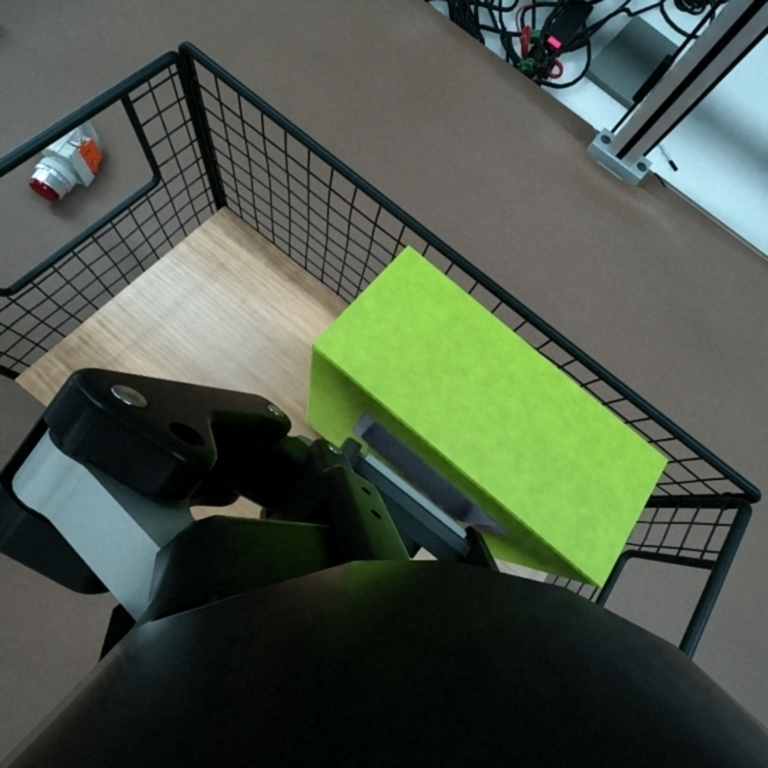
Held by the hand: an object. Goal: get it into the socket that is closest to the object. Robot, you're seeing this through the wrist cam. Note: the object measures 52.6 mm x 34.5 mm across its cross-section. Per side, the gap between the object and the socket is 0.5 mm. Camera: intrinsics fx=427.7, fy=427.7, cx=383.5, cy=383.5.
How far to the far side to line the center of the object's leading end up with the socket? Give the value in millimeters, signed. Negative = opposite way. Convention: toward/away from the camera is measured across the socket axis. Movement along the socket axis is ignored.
-4.2
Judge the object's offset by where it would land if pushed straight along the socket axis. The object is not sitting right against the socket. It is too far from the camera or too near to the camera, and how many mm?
Too far from the camera, by 4.2 mm.
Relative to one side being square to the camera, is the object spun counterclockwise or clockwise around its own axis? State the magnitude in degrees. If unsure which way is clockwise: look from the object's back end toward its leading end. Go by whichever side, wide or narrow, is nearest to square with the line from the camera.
12° clockwise
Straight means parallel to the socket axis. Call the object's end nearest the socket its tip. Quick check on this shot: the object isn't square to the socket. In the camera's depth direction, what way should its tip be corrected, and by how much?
Away from the camera, 12°
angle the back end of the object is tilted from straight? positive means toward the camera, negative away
-12°
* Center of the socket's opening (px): [421, 476]
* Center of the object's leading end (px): [413, 487]
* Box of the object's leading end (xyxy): [366, 448, 469, 533]
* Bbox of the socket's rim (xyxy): [360, 421, 499, 526]
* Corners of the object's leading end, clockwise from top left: [366, 448], [451, 516], [469, 533], [369, 453]
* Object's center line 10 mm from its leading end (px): [397, 509]
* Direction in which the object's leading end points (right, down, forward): [0.62, -0.77, 0.12]
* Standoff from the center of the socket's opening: 4.2 mm
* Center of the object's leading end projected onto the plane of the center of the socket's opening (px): [420, 478]
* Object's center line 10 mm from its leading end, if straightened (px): [397, 509]
